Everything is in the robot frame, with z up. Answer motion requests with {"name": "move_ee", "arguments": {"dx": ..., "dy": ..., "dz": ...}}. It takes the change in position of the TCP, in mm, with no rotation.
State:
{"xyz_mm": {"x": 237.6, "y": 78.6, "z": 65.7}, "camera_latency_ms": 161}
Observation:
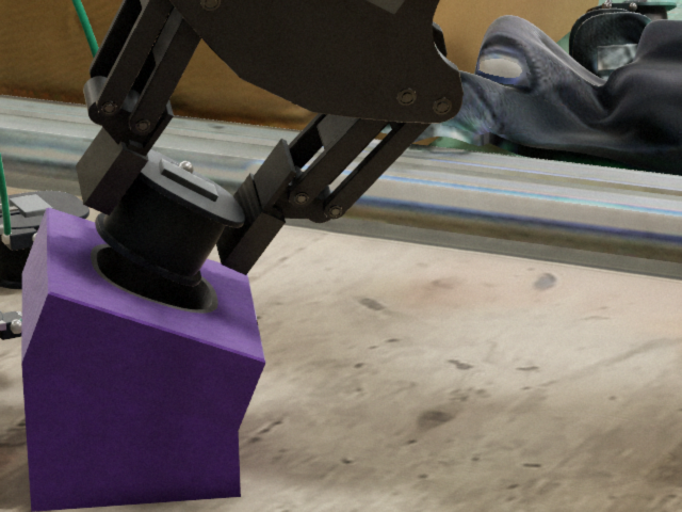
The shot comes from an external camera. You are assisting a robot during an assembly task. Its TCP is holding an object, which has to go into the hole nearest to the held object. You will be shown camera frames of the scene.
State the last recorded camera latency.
161 ms
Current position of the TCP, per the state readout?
{"x": 237.6, "y": 78.6, "z": 65.7}
